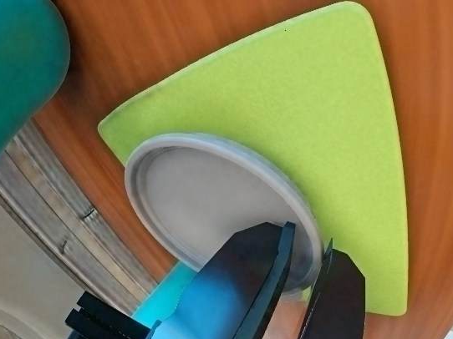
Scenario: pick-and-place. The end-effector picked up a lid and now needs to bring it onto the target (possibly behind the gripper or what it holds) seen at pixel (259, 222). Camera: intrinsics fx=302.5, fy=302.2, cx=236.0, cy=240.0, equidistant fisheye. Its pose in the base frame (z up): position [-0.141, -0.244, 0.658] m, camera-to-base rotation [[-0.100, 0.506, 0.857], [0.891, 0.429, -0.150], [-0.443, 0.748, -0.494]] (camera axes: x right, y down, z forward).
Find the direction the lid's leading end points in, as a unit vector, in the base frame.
[0.02, 0.00, -1.00]

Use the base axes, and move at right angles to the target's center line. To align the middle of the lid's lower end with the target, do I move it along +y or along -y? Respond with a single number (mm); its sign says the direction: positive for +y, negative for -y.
9.4

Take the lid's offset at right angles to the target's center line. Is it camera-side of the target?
Yes.

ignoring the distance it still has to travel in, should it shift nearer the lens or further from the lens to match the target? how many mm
further from the lens, 5.7 mm

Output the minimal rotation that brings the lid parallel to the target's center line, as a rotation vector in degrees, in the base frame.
[0, 1, 0]

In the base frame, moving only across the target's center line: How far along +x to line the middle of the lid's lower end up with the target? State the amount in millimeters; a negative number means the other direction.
7.7

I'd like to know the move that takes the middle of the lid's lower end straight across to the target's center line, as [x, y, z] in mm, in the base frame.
[7.7, 9.4, 0.0]

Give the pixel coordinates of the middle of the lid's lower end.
[223, 217]

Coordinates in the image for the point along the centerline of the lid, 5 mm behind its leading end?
[215, 229]

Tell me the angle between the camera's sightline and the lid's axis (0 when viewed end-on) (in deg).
57 degrees

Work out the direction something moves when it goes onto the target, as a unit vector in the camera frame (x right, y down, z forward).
[0.44, -0.75, 0.49]

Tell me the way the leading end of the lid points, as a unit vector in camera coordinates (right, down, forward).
[0.44, -0.74, 0.51]

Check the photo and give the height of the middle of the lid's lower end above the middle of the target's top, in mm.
9.1 mm

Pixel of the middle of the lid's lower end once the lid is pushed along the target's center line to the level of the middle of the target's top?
[236, 197]

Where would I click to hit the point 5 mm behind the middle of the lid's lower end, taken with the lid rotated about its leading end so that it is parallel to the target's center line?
[215, 229]
